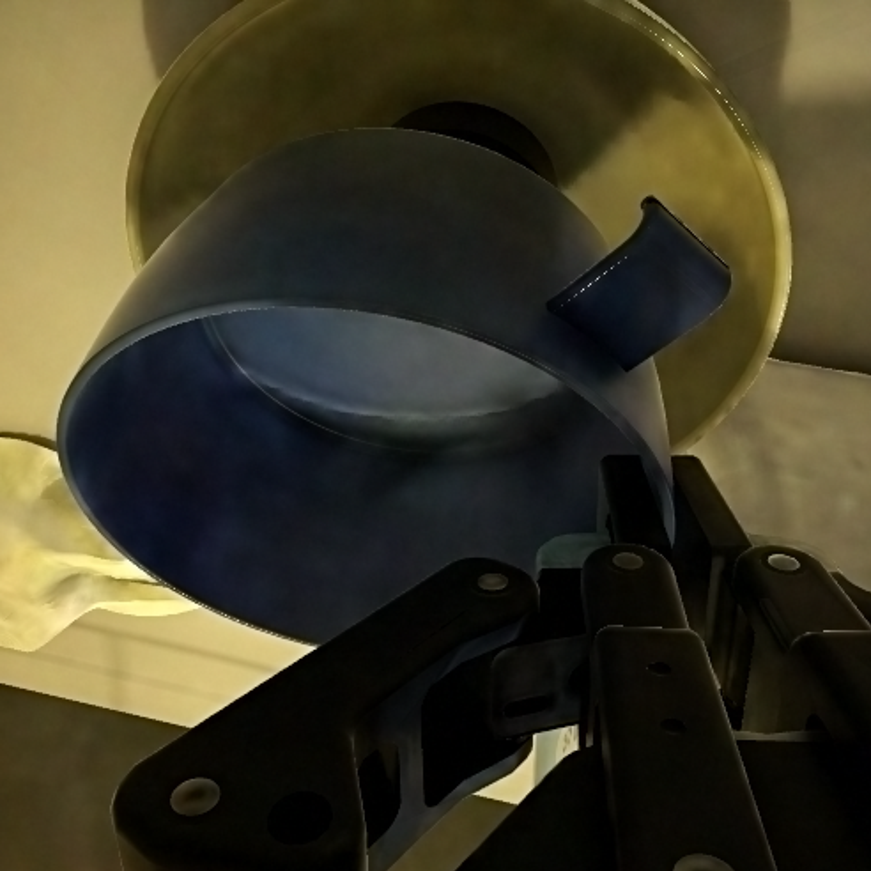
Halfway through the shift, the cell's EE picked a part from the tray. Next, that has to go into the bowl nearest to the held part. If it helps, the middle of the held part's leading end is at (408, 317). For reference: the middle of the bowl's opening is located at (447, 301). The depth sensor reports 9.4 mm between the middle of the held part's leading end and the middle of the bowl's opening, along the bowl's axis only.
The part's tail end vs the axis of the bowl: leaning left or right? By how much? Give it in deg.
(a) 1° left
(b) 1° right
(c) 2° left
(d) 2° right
d
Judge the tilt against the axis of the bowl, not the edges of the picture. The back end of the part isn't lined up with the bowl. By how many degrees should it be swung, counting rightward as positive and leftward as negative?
-2°
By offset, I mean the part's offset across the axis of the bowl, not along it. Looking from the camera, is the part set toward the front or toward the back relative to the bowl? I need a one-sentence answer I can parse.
It is set toward the front.
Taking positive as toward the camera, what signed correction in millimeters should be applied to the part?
-0.9 mm
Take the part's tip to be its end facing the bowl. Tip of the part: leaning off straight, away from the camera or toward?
Toward
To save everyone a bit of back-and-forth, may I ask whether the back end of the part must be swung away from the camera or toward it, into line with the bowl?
Toward
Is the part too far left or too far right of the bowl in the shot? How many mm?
Left, 7.3 mm
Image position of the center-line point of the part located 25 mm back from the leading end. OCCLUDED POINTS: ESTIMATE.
(388, 406)
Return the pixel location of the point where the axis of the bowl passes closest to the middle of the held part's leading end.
(440, 328)
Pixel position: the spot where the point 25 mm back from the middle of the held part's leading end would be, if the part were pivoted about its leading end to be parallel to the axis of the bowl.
(386, 399)
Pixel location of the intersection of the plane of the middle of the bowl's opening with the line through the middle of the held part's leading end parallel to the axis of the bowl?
(415, 289)
